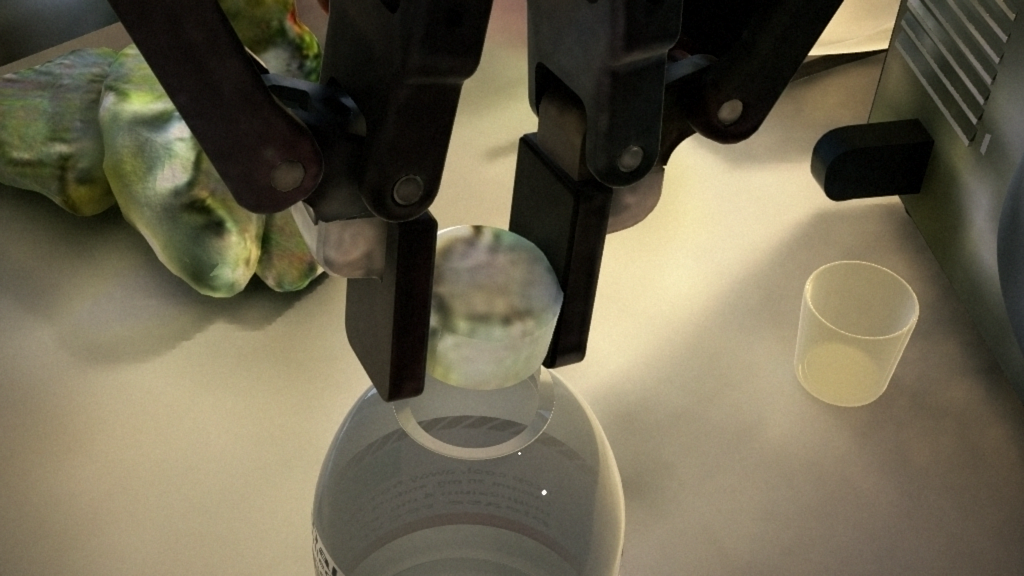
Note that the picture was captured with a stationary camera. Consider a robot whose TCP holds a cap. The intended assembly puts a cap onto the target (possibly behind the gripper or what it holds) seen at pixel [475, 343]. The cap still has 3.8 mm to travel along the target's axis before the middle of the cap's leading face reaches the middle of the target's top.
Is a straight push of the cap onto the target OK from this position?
Not yet. Tilt the cap's rear end 8 degrees left and 2 degrees farther from the camera, pivoting on its leading end. Then slide it straight on.
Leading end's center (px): (473, 330)
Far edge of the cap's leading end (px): (475, 274)
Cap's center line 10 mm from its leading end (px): (482, 291)
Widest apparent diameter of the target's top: 134 px
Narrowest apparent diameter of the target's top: 97 px
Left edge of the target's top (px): (407, 341)
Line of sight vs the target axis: 44 degrees
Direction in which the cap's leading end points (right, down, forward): [-0.18, 0.68, 0.71]
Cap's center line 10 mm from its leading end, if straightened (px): (474, 289)
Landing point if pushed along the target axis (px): (472, 344)
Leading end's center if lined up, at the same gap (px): (476, 329)
